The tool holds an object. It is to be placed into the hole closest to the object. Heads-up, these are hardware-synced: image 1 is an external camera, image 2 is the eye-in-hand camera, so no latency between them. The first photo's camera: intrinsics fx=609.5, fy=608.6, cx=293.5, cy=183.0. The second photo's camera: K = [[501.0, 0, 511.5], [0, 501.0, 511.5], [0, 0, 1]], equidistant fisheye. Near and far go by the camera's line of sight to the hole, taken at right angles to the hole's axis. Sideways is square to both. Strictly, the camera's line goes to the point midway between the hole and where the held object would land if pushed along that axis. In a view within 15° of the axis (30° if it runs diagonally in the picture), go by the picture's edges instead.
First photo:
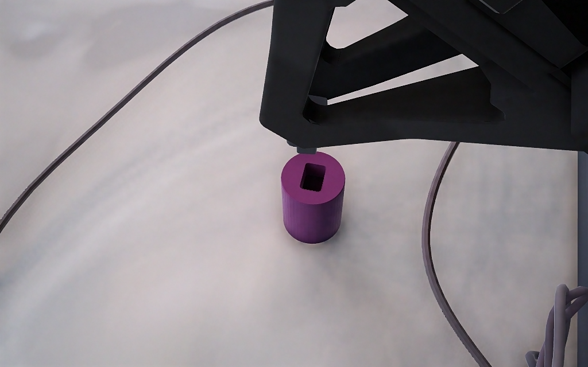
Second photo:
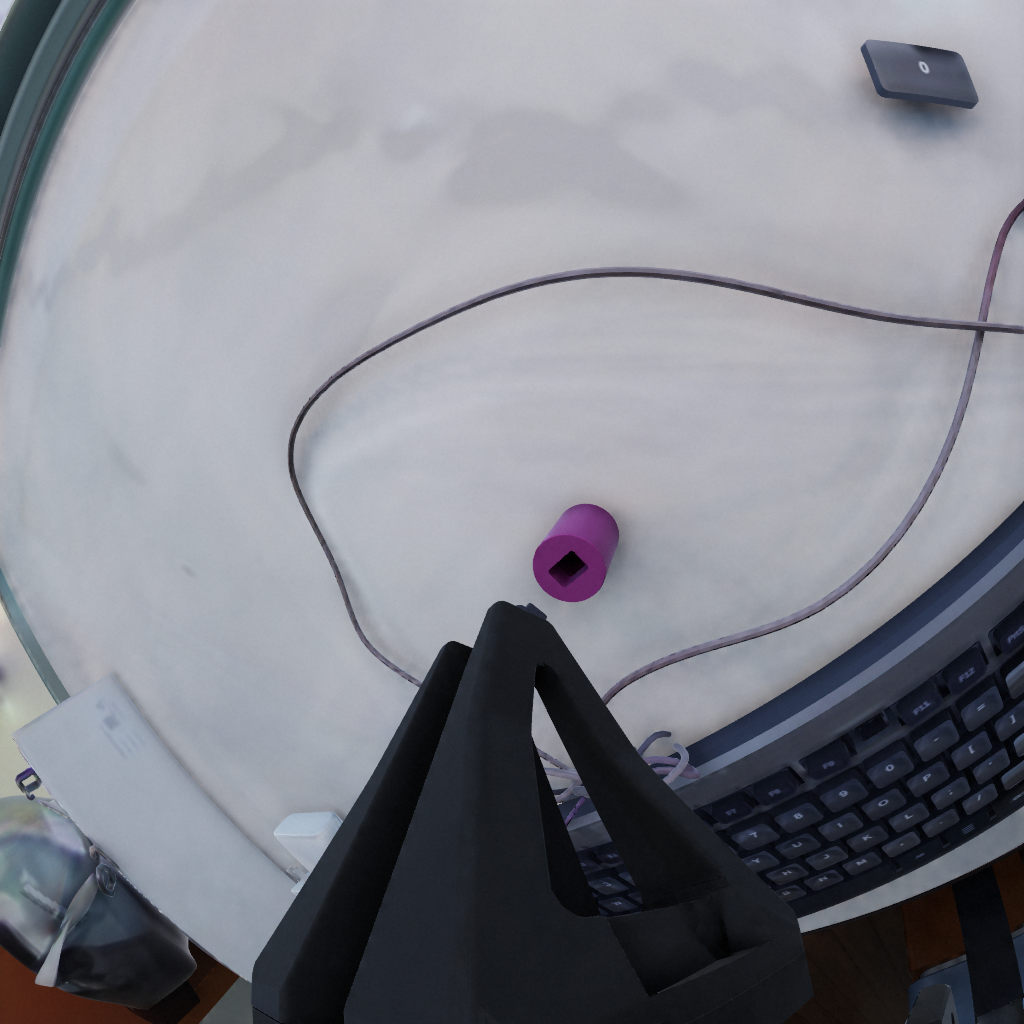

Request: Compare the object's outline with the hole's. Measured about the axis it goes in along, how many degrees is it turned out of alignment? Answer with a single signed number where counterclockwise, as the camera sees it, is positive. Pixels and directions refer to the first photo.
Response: +7 degrees

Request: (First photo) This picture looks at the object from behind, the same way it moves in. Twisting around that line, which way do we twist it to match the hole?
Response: Clockwise.

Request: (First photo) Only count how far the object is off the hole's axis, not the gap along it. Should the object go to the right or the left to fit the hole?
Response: It should go to the right.

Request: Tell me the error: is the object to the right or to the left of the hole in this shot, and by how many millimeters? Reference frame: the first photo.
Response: To the left, 1.8 millimeters

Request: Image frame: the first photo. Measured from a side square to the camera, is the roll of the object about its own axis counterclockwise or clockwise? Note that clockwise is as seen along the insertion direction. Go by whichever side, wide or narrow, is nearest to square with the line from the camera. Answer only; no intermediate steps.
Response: clockwise

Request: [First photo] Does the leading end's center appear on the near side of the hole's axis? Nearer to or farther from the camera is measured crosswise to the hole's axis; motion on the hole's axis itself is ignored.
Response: yes

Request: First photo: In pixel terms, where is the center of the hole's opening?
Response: (313, 177)

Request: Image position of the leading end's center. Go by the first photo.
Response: (307, 141)

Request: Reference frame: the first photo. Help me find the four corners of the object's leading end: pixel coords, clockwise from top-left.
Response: (299, 128), (318, 129), (316, 154), (296, 153)

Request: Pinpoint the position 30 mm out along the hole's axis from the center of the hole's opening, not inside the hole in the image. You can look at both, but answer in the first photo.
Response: (314, 117)

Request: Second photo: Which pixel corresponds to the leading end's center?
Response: (528, 620)

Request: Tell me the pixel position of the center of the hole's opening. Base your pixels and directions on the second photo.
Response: (568, 569)

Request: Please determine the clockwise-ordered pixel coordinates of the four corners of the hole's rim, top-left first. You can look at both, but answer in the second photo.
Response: (547, 571), (571, 549), (589, 567), (564, 588)

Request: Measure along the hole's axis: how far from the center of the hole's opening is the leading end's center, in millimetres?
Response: 24.0 mm

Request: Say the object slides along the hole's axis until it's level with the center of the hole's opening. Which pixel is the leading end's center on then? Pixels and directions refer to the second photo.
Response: (555, 575)

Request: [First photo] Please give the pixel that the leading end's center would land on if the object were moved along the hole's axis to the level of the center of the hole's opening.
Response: (307, 187)
